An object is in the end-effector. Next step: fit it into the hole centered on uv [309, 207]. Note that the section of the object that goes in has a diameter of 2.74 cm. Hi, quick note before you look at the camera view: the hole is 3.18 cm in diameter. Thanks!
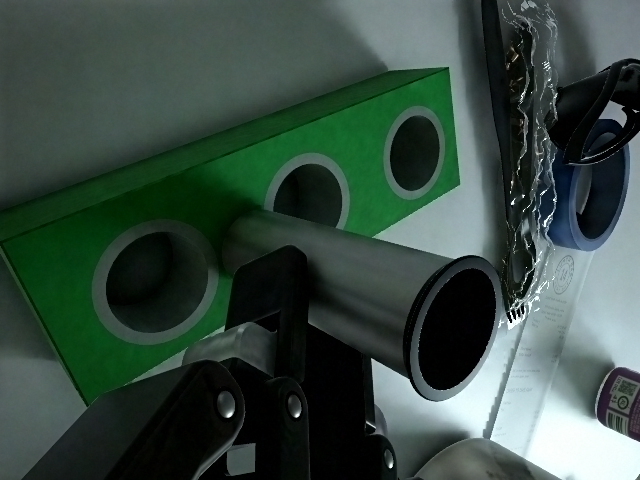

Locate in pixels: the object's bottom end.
(256, 247)
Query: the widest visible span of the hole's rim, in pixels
87
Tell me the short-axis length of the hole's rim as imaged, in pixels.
67
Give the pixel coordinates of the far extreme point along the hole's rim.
(339, 218)
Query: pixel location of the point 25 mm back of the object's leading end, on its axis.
(300, 265)
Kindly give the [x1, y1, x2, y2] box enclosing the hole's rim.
[273, 163, 342, 250]
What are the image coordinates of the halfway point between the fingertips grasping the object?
(305, 287)
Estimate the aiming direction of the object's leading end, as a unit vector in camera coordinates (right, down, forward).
[-0.63, -0.20, 0.75]
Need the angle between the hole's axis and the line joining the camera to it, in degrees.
39
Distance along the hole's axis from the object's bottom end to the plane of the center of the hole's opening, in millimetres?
1.5 mm
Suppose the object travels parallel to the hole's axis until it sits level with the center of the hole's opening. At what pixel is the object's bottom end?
(253, 246)
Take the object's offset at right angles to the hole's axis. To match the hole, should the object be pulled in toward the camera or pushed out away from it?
Pushed out
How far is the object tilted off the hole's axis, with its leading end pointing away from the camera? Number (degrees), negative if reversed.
0
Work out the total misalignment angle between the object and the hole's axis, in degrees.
0
